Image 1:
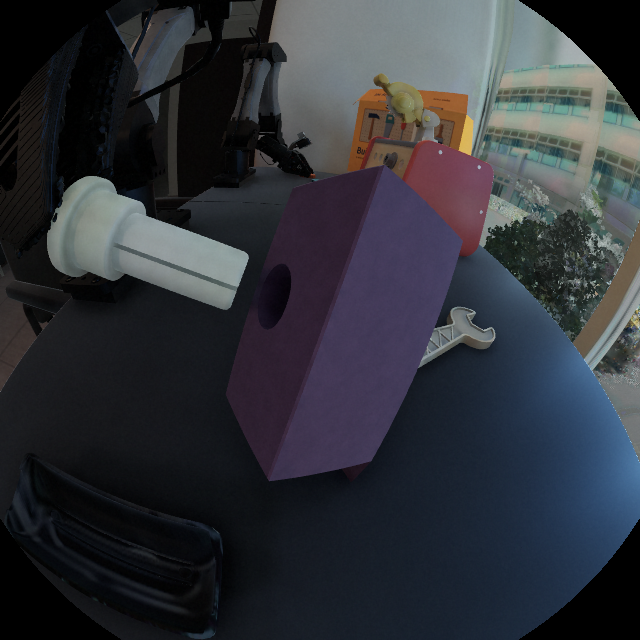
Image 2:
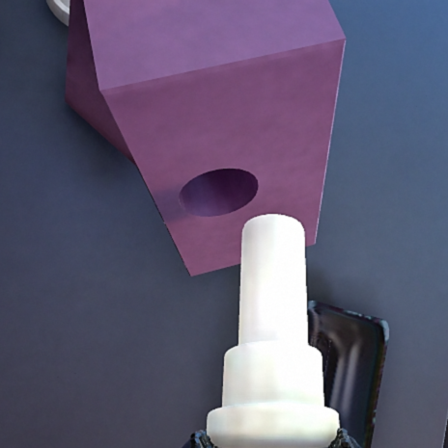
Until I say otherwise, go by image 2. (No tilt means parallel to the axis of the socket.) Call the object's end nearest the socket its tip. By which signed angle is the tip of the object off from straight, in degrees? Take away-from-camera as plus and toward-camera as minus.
+4°
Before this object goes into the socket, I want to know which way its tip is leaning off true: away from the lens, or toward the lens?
Away from the lens
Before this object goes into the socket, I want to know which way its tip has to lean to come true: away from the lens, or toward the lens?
Toward the lens
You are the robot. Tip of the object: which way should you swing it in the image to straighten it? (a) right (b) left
b
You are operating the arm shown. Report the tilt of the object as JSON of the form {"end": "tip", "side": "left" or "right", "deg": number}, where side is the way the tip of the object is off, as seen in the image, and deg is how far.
{"end": "tip", "side": "right", "deg": 15}
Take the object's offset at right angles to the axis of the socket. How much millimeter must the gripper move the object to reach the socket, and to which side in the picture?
10.6 mm to the left
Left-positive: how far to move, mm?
10.6 mm
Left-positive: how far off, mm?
-10.6 mm
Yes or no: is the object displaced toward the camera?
Yes
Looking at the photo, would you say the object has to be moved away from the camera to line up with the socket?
Yes
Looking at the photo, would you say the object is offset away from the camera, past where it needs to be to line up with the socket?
No
